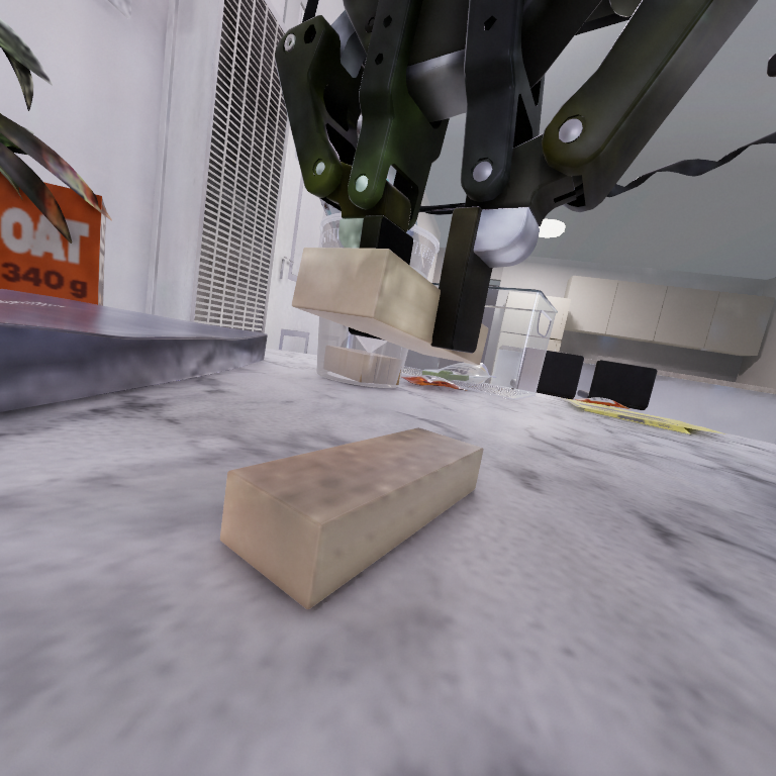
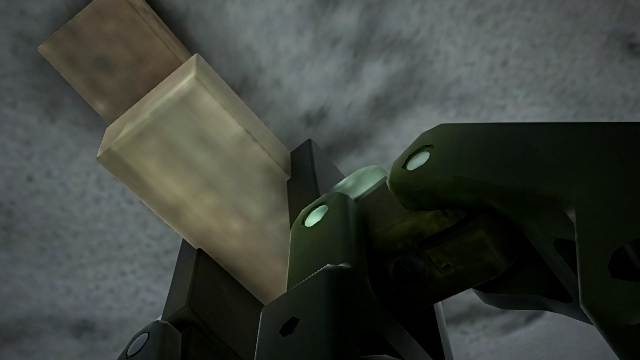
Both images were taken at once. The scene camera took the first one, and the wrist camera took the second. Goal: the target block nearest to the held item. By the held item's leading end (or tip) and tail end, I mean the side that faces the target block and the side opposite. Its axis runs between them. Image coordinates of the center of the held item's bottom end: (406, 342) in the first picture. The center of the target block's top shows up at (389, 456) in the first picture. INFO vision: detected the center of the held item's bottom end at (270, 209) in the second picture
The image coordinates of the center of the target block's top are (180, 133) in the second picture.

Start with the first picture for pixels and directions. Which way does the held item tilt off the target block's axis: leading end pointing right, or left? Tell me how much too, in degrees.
3° left
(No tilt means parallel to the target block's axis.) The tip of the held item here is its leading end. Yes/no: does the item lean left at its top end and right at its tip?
no
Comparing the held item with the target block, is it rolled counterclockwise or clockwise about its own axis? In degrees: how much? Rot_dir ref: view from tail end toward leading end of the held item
1° counterclockwise
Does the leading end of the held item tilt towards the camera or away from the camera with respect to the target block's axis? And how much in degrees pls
5° towards
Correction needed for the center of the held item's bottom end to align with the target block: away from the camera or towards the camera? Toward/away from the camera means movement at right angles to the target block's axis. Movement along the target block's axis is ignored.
towards
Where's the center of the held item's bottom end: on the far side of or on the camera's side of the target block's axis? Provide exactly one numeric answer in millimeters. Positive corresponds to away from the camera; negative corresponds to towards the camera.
24.2
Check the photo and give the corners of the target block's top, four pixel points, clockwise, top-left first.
(224, 469), (417, 426), (485, 448), (321, 527)
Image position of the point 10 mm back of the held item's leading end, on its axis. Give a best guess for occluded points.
(414, 311)
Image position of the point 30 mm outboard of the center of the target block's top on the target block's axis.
(410, 341)
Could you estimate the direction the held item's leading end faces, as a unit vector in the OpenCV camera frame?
[-0.22, 0.97, 0.05]
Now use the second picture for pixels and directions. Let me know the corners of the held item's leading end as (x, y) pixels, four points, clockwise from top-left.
(105, 128), (197, 51), (407, 277), (327, 332)
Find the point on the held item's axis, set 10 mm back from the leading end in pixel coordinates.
(273, 233)
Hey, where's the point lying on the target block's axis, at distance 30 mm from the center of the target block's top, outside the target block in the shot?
(164, 180)
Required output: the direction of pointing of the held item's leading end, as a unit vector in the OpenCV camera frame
[-0.13, -0.47, 0.87]
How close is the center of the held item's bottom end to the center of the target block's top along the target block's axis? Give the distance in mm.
29.5 mm
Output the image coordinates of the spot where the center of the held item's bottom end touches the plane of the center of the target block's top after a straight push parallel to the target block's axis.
(269, 160)
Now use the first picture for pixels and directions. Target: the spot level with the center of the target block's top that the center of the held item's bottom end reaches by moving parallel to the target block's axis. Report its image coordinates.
(391, 432)
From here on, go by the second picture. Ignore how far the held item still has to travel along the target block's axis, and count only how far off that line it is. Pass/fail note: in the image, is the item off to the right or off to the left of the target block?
Off to the right
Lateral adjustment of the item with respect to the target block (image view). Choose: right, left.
Left
